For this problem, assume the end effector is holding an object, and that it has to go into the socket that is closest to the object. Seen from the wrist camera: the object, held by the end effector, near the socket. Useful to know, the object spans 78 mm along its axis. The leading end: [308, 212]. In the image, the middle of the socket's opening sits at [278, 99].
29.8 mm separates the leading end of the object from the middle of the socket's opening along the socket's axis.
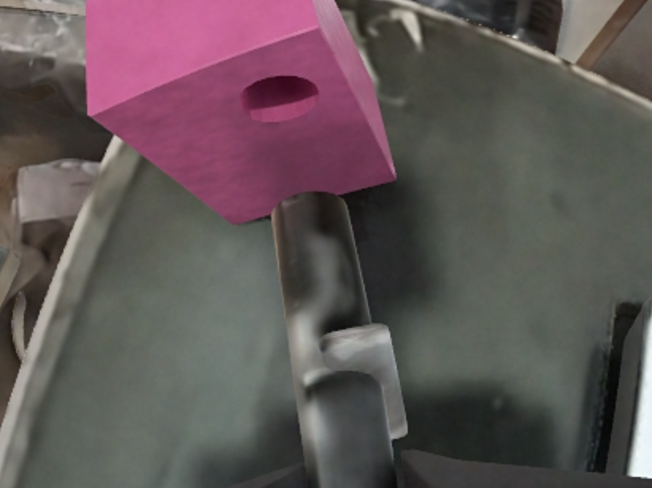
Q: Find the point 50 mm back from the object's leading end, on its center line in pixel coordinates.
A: [346, 439]

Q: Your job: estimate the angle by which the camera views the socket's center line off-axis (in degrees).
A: 55°

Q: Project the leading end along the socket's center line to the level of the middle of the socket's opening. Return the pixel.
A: [287, 98]

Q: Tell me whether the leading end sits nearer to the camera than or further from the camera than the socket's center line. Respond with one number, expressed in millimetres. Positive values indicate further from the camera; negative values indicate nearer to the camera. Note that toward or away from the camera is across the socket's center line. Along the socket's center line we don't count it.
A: 0.3

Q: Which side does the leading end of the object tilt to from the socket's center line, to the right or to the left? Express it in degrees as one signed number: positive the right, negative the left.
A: 1

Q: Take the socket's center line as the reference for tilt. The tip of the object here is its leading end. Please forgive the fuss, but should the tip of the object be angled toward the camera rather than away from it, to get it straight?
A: Yes

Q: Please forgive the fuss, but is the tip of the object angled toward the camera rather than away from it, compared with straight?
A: No

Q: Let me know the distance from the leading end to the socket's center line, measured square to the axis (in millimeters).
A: 2.1 mm
